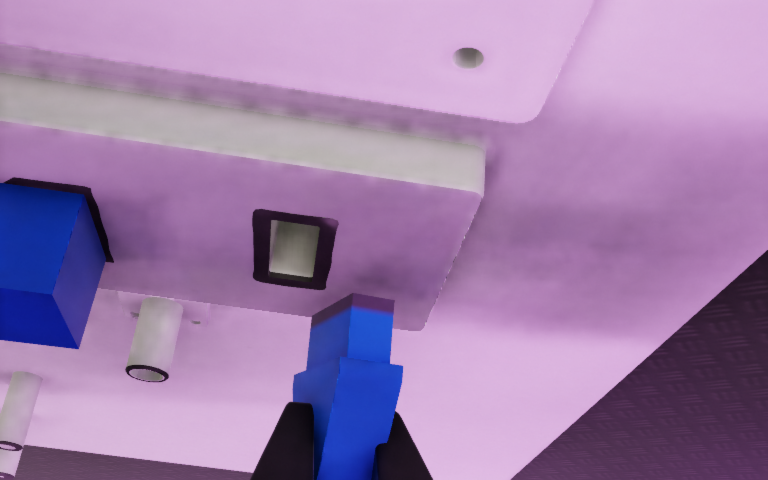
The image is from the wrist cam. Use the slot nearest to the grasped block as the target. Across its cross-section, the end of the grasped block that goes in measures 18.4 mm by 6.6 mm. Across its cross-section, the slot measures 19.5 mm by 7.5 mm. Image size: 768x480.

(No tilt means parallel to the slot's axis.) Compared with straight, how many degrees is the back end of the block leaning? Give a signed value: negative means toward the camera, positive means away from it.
+10.9°
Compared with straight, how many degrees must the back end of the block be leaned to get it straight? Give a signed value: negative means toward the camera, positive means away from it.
-10.9°
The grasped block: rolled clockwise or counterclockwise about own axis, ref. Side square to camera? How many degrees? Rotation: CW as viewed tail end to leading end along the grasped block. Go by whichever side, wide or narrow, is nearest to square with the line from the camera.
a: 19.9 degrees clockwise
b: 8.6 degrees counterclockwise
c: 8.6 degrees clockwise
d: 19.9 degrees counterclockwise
a
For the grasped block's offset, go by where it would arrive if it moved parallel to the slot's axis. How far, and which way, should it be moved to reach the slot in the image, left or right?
10.1 mm left
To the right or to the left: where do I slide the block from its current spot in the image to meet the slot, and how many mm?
To the left, 10.1 mm
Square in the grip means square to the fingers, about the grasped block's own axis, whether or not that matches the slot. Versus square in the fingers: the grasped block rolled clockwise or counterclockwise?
clockwise
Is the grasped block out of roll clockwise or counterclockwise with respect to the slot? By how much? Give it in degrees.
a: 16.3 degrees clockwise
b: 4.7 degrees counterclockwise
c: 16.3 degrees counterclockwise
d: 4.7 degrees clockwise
a
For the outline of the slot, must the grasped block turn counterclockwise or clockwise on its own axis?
counterclockwise
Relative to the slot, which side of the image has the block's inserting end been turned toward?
Left
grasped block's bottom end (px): x=351, y=308
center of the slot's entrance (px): x=292, y=253
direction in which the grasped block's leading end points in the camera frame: [0.07, -0.95, 0.31]
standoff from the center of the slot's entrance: 8.2 mm
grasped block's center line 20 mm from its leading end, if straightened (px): x=335, y=436
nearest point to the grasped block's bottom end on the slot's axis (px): x=285, y=300
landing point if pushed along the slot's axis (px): x=356, y=261
